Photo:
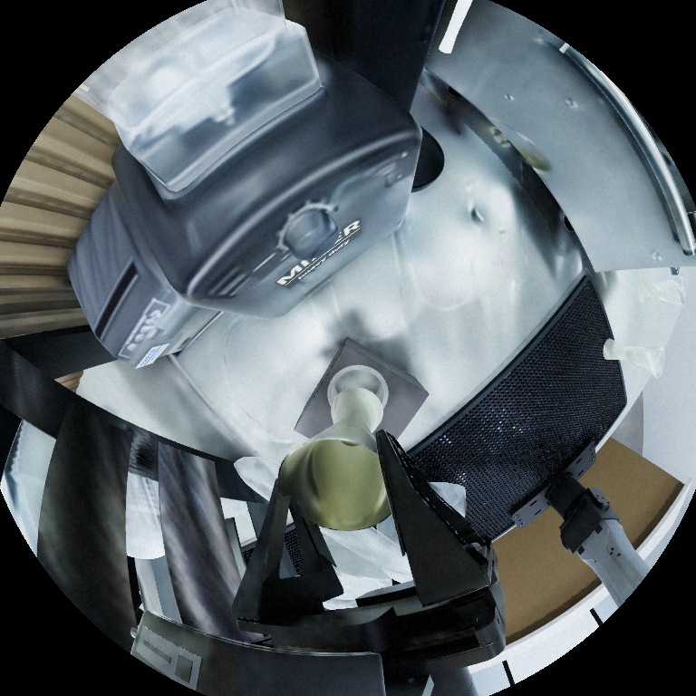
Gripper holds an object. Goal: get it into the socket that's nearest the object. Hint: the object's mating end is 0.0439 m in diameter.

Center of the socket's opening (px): (357, 394)
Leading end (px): (356, 412)
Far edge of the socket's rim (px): (359, 418)
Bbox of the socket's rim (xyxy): [331, 369, 384, 418]
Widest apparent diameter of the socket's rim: 52 px
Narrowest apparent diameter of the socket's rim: 49 px
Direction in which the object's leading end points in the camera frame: [0.13, -0.17, 0.98]
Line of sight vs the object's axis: 25°
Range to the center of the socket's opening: 23.8 cm

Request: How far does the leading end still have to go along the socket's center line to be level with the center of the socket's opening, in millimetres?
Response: Can't tell exactly from this far: about 10 to 34 mm. A closer look would settle it.
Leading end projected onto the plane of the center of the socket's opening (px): (356, 402)
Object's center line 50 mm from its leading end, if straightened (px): (357, 441)

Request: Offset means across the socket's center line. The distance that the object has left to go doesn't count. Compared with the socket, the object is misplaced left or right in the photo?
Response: Left

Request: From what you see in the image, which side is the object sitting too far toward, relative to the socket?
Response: The left

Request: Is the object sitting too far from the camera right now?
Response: Yes

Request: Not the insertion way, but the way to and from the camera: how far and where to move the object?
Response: 7 mm closer to the camera

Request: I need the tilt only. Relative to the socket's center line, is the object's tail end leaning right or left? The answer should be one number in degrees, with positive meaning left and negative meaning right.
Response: 6

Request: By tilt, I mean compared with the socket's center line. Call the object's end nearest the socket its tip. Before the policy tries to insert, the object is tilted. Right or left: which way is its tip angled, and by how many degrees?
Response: Right, 6 degrees
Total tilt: 6°
